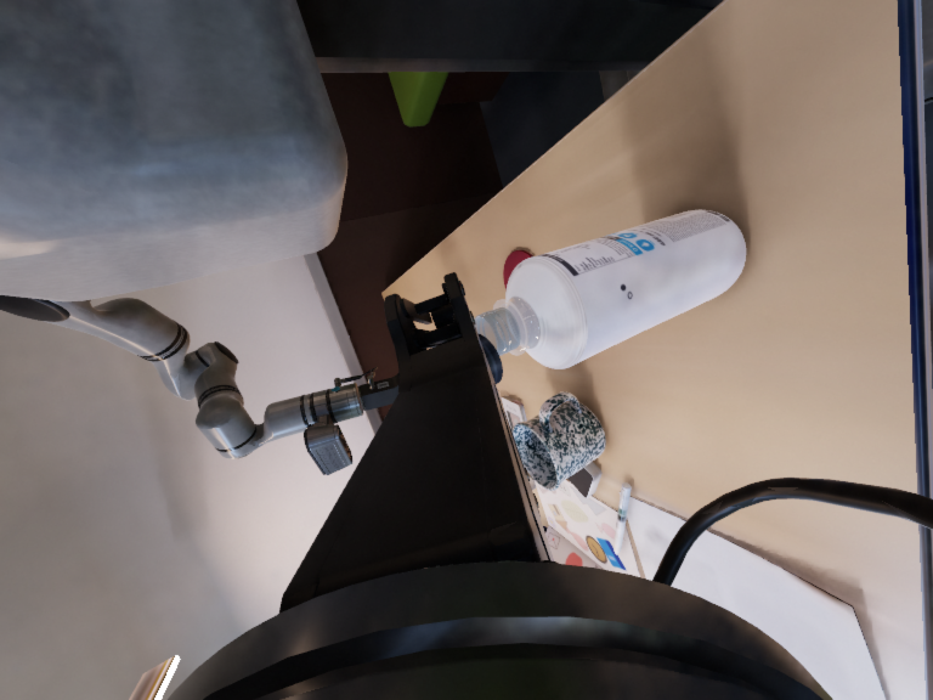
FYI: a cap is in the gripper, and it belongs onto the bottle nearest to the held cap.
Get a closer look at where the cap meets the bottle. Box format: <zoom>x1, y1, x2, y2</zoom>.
<zoom>440, 280, 570, 410</zoom>
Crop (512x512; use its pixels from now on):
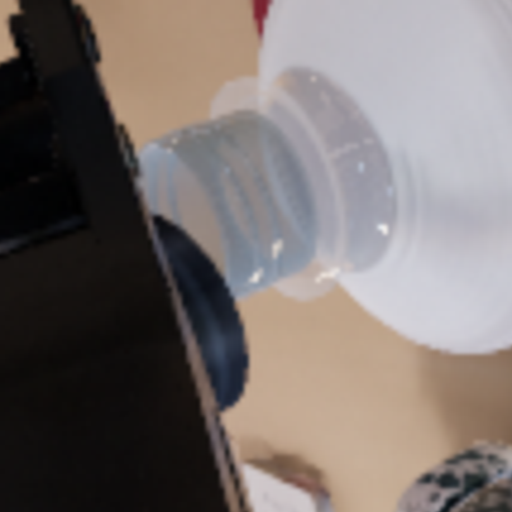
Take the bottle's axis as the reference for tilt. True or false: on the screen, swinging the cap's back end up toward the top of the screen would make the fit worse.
False
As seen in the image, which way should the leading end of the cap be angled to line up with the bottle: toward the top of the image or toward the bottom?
bottom
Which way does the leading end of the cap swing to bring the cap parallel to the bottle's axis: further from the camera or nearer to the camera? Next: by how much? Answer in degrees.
8 degrees nearer
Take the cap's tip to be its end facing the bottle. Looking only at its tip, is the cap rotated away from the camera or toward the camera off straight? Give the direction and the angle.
Away from the camera, 8°
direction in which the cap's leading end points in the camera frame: [0.77, -0.40, 0.49]
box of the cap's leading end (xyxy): [101, 207, 250, 411]
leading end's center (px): (172,311)
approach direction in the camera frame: [0.86, -0.34, 0.37]
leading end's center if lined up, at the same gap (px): (149,237)
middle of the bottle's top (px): (176,226)
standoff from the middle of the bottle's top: 4.4 mm
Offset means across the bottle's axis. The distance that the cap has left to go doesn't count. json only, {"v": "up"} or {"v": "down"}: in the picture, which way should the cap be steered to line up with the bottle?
{"v": "up"}
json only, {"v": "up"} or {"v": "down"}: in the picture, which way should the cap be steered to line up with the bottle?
{"v": "up"}
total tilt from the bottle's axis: 9 degrees
